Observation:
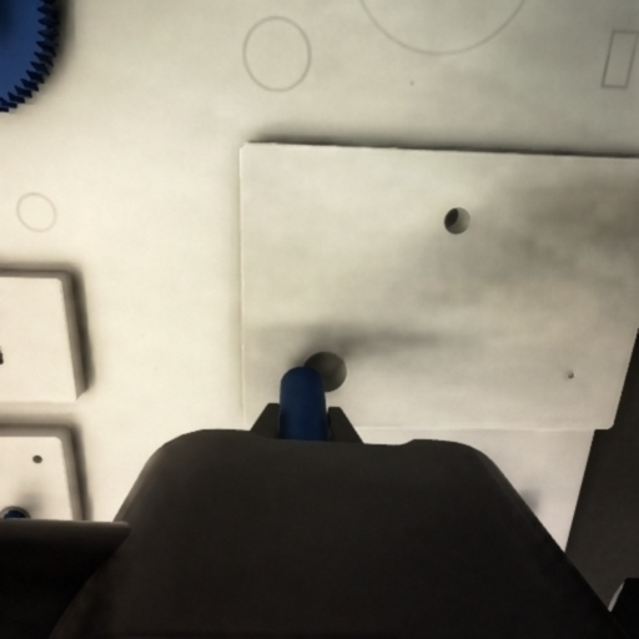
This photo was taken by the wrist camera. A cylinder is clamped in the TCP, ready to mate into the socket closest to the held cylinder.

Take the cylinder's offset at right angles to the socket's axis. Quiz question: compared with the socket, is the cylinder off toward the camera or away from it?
Away from it

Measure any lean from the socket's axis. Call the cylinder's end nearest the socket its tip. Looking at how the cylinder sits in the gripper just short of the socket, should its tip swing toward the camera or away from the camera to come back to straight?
Its tip should swing 6° away from the camera.

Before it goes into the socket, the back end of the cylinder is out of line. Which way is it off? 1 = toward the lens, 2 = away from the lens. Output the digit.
2

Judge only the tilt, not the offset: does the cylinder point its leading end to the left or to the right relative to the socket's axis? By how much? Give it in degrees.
1° right

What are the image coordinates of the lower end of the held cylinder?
(302, 384)

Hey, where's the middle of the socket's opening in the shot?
(324, 372)

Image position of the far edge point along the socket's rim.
(326, 392)

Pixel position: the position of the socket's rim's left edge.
(302, 374)

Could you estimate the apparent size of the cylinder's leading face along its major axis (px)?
44

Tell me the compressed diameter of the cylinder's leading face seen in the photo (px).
37

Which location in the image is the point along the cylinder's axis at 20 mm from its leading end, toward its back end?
(302, 416)

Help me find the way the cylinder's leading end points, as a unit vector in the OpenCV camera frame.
[-0.04, -0.43, 0.90]

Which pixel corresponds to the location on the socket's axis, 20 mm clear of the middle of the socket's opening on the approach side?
(328, 397)

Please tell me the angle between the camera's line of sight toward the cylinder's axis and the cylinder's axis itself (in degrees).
33

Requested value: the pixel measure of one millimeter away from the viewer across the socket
2.4

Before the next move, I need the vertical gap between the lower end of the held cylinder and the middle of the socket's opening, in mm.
3.2

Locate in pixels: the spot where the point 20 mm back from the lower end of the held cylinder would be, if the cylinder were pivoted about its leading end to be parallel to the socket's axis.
(303, 411)

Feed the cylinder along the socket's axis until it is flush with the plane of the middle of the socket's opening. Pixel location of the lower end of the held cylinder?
(302, 380)
